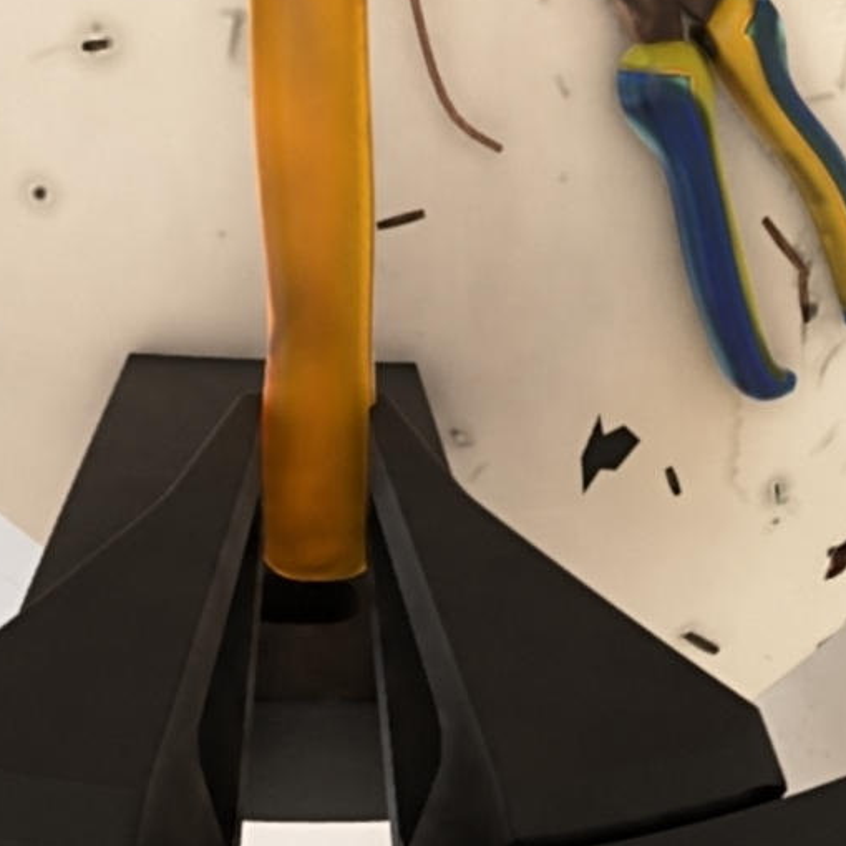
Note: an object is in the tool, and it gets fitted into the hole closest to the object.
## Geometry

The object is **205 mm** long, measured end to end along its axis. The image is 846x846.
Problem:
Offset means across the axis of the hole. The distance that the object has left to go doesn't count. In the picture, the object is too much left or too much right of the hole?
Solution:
Too much right
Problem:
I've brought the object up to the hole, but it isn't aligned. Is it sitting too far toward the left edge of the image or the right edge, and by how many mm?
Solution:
The right edge, 3.1 mm
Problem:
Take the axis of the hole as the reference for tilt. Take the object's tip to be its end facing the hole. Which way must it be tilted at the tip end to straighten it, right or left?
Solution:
left
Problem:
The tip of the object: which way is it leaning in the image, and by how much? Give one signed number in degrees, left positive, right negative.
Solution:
-3.0°
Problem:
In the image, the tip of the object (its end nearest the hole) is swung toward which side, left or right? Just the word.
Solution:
right
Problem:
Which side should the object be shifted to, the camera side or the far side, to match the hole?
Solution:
The camera side, 2.1 mm.
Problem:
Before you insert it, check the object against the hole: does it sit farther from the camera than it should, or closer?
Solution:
Farther
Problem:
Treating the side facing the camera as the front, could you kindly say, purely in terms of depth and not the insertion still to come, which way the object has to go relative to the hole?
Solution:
Toward the front
